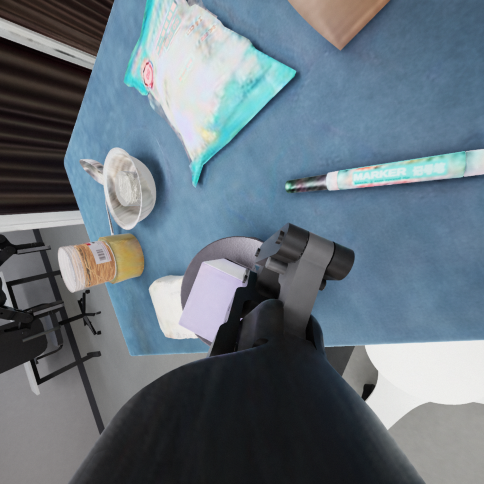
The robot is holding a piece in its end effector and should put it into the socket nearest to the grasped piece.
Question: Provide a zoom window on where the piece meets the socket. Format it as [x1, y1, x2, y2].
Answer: [180, 190, 330, 340]
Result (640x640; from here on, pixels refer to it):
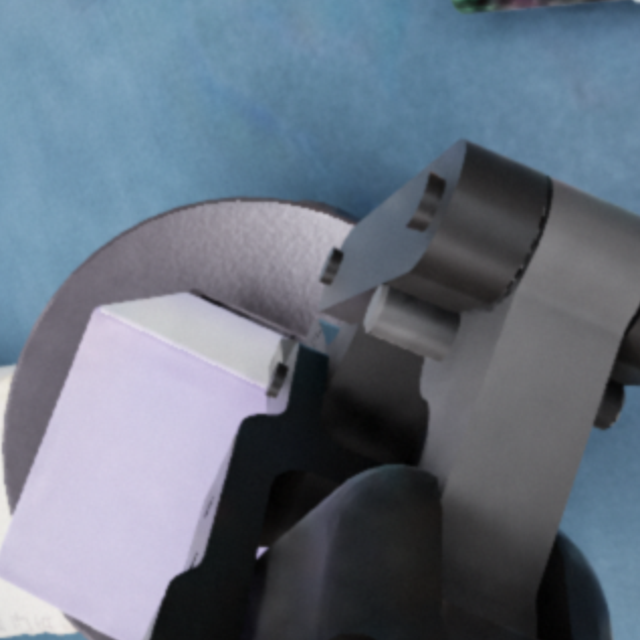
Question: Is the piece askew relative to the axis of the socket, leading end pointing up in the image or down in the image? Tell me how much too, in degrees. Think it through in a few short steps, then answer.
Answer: Leading end at [241, 444]
50 mm back along its center line: [166, 505]
If it were straight, that would be at [222, 464]
The difference has a component of 41.5 px down in the image
At about 6.14 px/mm, that's 41.5 / 6.14 = 6.8 mm
Its back end leans asin(6.8 / 50) = 8° that way, so its leading end points up in the image
=> 8° up
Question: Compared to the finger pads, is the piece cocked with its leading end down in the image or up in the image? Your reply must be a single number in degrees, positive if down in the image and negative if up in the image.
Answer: 0
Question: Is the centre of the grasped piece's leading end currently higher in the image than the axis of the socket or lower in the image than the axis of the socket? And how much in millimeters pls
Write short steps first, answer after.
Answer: Leading end at [241, 444], socket at [245, 438]
Gap along the axis ≈ 9.3 mm
Pushed straight in, it lands at [244, 441]
Its miss has a component of 2.7 px down in the image
Scale that way ≈ 4.48 px/mm
Offset = 2.7 / 4.48 = 0.6 mm
=> 0.6 mm lower
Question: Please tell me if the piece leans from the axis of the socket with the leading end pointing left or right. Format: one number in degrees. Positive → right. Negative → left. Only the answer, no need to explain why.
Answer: 11
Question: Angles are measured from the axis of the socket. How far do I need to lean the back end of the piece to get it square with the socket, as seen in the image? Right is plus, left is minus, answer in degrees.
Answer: 11°
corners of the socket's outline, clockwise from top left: [191, 286], [396, 377], [303, 599], [93, 499]
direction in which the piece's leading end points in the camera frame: [0.23, 0.02, 0.97]
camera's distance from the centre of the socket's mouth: 22.5 cm
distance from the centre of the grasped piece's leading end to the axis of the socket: 0.7 mm
